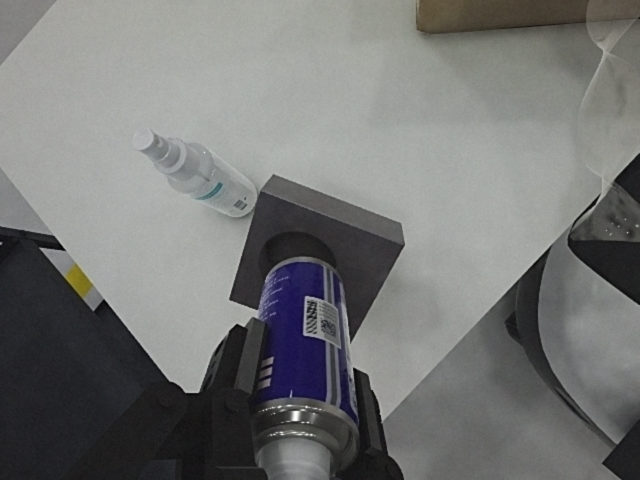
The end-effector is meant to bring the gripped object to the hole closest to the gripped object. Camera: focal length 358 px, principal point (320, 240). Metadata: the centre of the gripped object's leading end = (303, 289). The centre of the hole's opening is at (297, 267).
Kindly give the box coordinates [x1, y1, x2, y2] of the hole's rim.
[258, 231, 336, 299]
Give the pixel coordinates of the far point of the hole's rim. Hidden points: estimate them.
(288, 297)
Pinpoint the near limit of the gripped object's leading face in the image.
(314, 257)
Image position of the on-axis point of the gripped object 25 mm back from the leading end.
(302, 319)
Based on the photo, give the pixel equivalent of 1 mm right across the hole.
1.6
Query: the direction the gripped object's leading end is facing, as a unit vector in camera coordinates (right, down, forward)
[-0.01, -0.48, 0.88]
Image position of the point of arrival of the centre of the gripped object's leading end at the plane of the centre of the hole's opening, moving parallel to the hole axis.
(309, 268)
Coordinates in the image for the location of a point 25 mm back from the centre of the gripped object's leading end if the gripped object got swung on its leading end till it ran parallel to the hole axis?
(295, 318)
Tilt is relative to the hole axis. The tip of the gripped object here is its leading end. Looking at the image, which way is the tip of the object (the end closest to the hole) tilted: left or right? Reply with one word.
left
